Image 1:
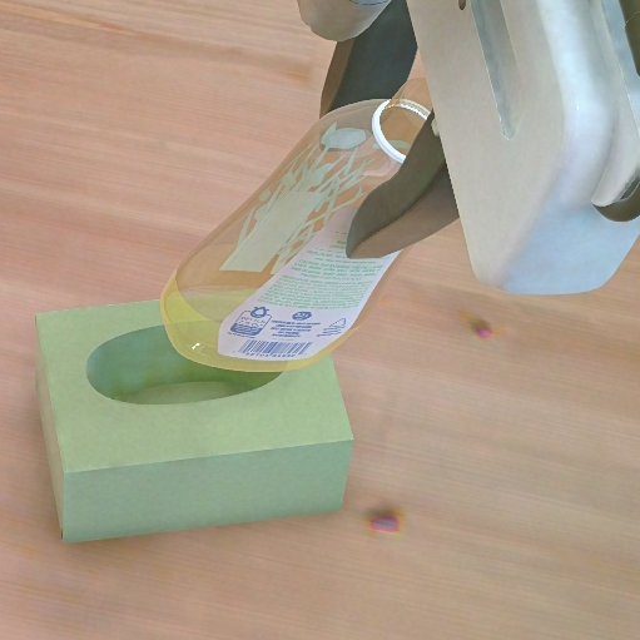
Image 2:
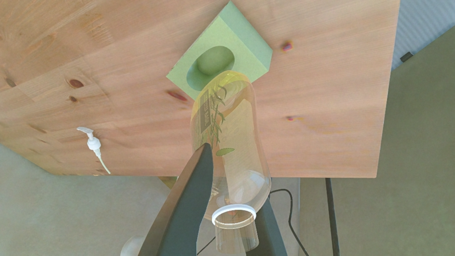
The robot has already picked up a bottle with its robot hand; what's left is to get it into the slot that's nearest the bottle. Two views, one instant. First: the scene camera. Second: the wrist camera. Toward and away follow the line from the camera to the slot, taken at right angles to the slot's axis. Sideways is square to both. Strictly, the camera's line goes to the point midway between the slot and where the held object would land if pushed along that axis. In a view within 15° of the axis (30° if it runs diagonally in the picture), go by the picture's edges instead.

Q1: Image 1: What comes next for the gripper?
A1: Swing the bottle's back end 20° to the left and 4° away from the viewer, pivoting on its leading end. Shift the bottle 19.1 mm to the left and 13.7 mm away from the viewer. Then push it straight in.

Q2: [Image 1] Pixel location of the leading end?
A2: [242, 329]

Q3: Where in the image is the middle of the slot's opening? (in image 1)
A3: [187, 361]

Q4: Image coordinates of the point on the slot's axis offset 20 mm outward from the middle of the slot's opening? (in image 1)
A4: [190, 329]

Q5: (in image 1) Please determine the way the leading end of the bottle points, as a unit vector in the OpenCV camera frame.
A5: [-0.32, 0.48, 0.81]

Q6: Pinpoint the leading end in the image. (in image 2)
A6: [218, 95]

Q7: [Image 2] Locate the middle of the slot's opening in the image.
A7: [208, 70]

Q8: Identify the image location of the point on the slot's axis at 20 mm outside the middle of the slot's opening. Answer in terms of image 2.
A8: [203, 80]

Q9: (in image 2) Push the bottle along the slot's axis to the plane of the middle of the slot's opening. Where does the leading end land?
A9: [227, 74]

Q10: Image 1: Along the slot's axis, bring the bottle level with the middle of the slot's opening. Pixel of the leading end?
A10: [235, 395]

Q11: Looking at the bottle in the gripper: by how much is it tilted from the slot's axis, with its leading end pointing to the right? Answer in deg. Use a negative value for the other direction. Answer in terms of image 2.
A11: -14
